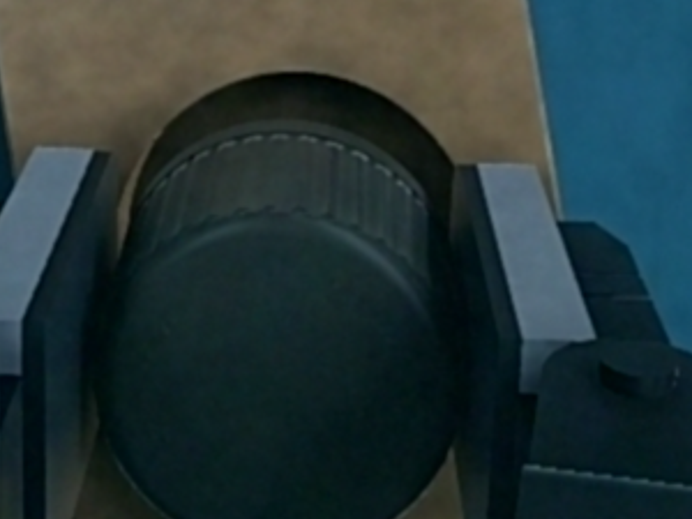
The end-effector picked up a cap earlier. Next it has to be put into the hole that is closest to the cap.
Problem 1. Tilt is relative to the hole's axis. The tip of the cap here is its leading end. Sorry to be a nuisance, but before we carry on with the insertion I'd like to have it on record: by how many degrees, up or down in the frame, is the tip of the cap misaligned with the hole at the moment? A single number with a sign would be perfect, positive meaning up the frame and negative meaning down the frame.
+14°

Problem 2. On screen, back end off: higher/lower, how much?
Lower, 14°

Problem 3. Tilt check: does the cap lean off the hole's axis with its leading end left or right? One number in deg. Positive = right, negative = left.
1

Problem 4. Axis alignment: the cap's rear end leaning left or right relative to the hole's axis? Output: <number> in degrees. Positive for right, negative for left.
-1
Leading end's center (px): [287, 284]
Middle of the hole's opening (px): [296, 263]
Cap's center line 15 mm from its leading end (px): [279, 366]
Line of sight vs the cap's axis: 26°
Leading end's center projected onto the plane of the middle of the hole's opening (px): [290, 261]
